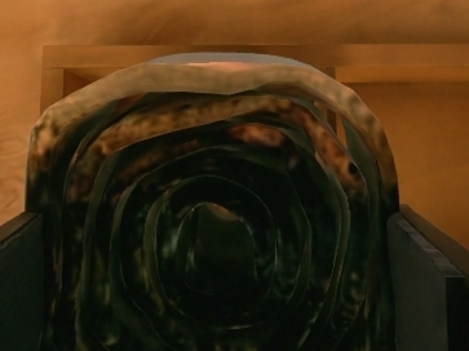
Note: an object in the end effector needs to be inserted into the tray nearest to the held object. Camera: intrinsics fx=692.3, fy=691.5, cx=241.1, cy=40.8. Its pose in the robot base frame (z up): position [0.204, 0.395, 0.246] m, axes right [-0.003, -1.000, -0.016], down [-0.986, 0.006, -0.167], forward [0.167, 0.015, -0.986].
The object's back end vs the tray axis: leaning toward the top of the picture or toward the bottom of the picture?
Down
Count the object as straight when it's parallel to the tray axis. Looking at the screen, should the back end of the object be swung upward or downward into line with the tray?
upward
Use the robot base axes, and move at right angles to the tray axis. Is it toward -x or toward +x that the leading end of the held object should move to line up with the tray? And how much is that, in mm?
-x, 3.6 mm
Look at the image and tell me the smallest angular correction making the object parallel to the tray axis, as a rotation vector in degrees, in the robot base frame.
[0, 13, 0]
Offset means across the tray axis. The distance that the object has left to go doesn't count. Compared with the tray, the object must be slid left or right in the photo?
Left
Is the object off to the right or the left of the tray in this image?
The right
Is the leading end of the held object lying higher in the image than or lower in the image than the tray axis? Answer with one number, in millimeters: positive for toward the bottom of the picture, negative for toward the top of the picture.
-3.6
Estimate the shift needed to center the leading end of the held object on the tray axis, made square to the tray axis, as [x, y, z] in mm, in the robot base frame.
[-3.6, 11.1, 0.0]
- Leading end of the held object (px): x=229, y=190
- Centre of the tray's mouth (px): x=193, y=200
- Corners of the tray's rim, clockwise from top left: x=63, y=67, x=327, y=65, x=333, y=344, x=52, y=343
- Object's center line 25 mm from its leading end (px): x=225, y=216
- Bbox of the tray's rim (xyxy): [52, 65, 333, 344]
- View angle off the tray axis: 5.8°
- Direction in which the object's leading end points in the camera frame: [0.02, -0.05, 1.00]
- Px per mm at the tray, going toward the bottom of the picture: 3.4
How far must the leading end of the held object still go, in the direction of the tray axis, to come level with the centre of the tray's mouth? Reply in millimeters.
Can't tell exactly from nearly end-on: about 0 to 18 mm. A side view would settle it.
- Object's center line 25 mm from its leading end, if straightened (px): x=226, y=194
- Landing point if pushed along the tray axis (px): x=230, y=188
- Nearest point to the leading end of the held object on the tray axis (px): x=190, y=203
